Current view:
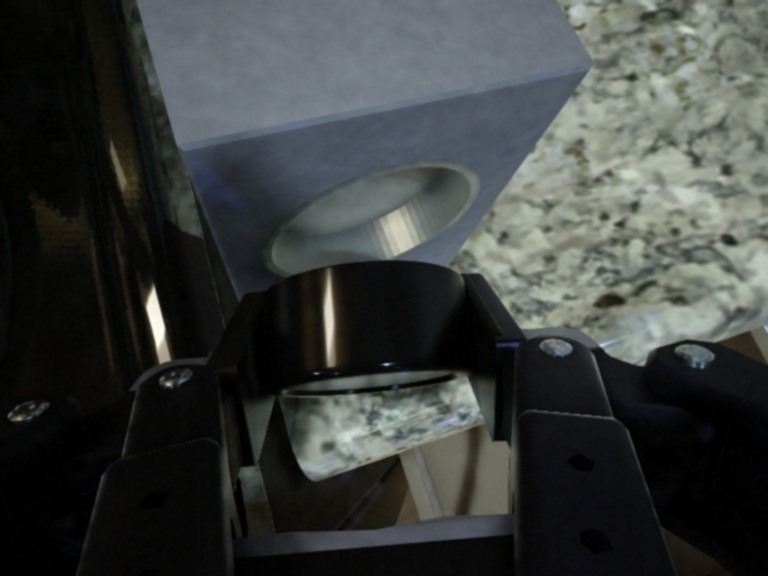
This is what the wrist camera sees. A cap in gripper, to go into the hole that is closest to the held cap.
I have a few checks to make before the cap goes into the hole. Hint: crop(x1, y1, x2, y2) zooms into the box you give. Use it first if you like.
crop(170, 40, 600, 470)
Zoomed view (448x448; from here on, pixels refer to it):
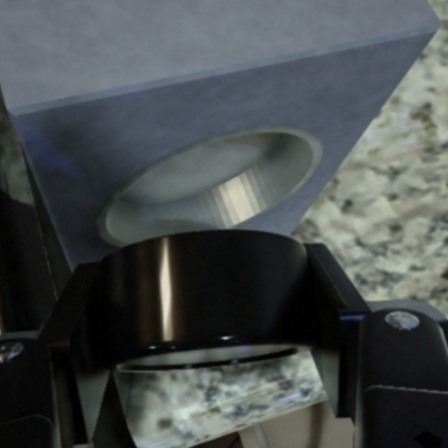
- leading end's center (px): x=202, y=264
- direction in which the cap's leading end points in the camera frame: [-0.10, -0.95, 0.28]
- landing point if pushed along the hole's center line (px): x=182, y=207
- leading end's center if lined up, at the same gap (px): x=234, y=252
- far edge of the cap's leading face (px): x=213, y=286
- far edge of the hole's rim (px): x=222, y=230
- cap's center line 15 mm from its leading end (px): x=208, y=331
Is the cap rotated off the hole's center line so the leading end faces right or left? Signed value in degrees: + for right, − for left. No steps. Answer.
15
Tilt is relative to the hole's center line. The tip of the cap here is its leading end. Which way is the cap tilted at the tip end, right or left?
Right
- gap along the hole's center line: 14.4 mm
